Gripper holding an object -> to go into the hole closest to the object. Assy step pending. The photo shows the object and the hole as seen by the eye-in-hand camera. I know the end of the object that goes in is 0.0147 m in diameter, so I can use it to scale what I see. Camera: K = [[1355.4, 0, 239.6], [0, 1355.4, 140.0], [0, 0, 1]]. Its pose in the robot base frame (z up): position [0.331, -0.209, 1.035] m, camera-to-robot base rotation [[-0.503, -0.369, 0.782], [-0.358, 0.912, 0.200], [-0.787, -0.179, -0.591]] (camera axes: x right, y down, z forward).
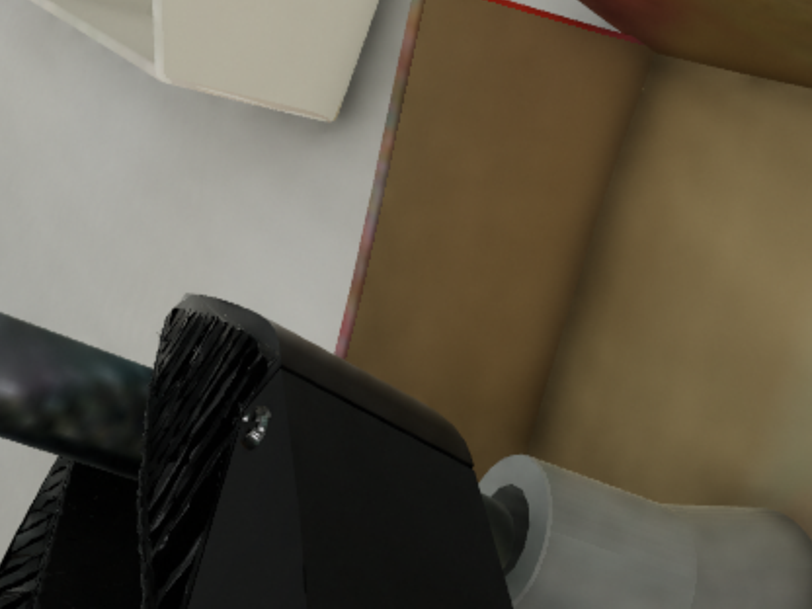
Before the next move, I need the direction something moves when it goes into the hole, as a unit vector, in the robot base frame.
[-0.38, 0.07, -0.92]
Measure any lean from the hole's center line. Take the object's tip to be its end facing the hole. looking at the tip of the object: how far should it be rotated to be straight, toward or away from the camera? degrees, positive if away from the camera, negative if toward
-15°
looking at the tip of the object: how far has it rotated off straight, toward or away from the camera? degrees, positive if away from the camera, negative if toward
+15°
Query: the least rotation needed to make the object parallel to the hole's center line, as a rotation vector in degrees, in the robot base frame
[-5, 13, 3]
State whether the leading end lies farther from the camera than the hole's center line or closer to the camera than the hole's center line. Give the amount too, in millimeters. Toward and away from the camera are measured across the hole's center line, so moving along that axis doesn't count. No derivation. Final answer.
Closer, 0.2 mm
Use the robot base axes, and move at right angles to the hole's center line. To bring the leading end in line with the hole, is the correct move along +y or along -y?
-y
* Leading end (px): (489, 542)
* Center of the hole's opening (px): (500, 532)
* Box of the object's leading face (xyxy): [458, 500, 520, 585]
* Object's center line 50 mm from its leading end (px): (244, 458)
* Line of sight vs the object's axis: 45°
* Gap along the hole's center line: 1.6 mm
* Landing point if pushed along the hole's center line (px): (497, 545)
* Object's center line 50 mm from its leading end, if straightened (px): (206, 446)
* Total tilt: 15°
